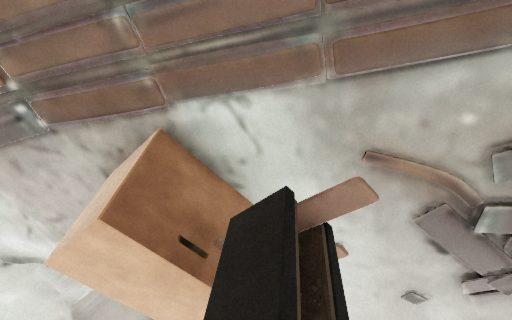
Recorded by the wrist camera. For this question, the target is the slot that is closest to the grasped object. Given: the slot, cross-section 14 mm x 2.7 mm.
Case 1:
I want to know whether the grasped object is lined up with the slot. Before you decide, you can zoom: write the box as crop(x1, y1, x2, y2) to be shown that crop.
crop(160, 200, 260, 300)
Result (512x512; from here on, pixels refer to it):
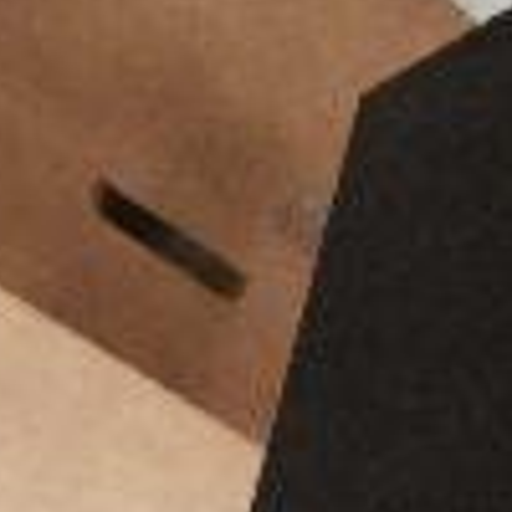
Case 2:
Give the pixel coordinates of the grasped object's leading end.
(314, 261)
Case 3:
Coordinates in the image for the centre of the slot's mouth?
(170, 243)
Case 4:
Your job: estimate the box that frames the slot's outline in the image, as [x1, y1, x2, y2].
[102, 183, 238, 294]
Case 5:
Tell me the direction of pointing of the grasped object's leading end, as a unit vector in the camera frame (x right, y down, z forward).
[-0.72, 0.44, 0.54]
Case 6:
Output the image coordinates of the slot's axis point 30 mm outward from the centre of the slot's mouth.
(440, 99)
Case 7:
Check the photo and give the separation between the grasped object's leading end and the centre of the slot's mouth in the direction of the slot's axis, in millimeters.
6
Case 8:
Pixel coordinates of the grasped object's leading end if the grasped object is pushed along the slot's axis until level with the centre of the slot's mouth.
(262, 286)
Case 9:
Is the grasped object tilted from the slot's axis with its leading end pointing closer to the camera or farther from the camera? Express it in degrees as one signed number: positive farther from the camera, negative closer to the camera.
2
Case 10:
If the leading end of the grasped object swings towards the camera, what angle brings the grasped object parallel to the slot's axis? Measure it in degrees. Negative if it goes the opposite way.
2
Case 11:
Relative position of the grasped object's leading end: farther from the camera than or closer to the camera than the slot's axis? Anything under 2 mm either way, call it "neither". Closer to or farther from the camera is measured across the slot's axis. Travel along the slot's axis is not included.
farther
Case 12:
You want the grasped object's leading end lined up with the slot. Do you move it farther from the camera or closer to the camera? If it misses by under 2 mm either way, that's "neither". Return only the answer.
closer
